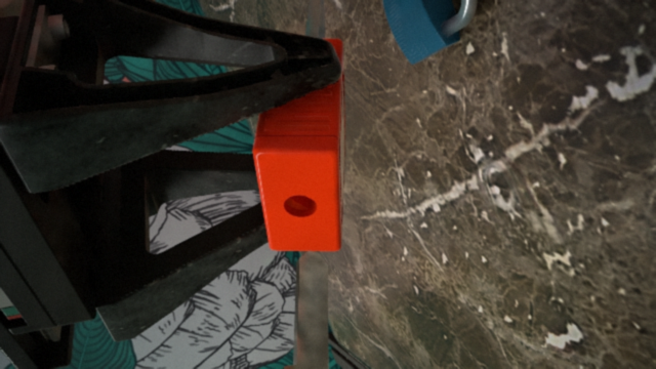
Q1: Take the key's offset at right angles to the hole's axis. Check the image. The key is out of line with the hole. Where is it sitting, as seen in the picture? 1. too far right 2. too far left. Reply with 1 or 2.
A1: 1
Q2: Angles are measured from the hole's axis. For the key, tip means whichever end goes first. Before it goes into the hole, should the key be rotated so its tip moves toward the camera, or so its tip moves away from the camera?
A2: It should be rotated so its tip moves away from the camera.
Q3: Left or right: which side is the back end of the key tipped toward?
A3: Right
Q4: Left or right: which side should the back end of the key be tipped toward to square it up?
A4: Left
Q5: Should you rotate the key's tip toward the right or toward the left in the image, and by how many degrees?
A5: Toward the right, 3°
